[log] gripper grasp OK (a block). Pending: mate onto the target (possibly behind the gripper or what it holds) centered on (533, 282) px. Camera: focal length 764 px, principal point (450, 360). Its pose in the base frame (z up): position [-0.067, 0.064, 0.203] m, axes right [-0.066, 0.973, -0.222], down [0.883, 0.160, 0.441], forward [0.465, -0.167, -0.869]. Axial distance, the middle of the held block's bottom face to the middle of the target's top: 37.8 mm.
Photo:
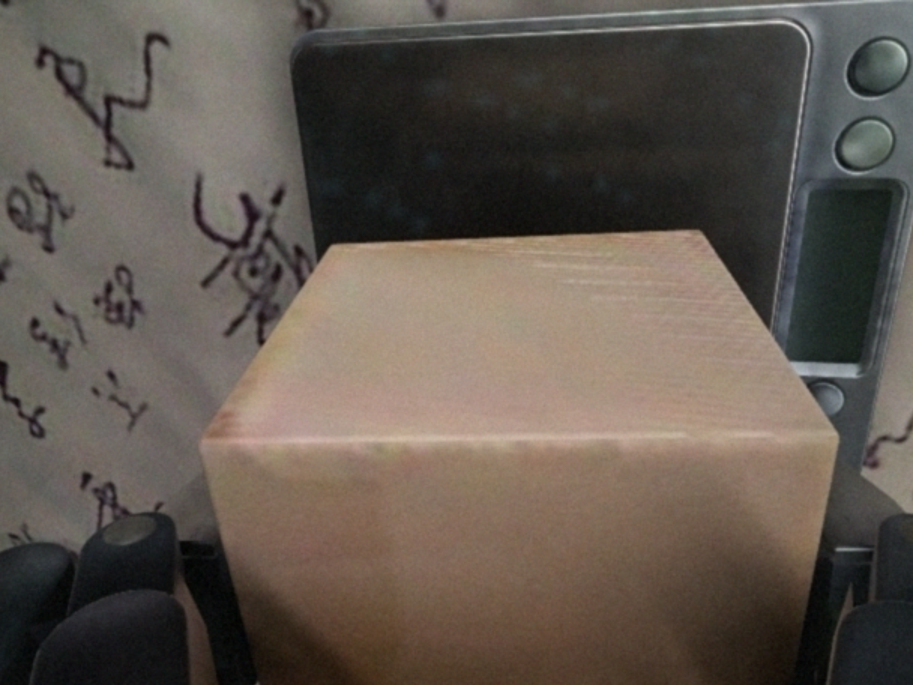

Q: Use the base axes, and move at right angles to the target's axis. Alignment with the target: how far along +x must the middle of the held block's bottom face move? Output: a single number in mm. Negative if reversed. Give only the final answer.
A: -7
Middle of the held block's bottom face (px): (516, 395)
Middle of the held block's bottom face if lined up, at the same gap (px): (506, 358)
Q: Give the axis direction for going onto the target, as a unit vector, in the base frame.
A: [0.00, 0.00, -1.00]
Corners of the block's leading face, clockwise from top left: (329, 242), (702, 227), (677, 526), (370, 526)
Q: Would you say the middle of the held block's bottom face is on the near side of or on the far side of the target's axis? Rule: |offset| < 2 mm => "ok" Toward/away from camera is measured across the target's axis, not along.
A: Far side
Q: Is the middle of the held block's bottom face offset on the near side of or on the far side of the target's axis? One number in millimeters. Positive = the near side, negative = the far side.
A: -6
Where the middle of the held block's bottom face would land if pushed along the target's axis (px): (541, 313)
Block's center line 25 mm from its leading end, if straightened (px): (491, 476)
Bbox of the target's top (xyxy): [283, 13, 819, 492]
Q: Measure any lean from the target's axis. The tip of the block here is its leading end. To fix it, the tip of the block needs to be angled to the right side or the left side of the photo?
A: It needs to be angled to the right side.
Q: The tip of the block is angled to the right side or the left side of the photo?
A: It is angled to the left side.
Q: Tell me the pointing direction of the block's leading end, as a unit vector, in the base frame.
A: [0.00, -0.14, -0.99]
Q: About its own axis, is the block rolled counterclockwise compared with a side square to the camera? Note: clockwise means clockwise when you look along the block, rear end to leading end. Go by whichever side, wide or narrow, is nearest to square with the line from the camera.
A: Yes
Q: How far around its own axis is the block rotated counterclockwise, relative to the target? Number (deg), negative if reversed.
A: 0.2
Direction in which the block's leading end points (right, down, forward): [0.08, -0.46, 0.88]
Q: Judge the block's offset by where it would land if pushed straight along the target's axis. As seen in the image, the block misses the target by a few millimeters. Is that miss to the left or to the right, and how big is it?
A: To the right, 4 mm
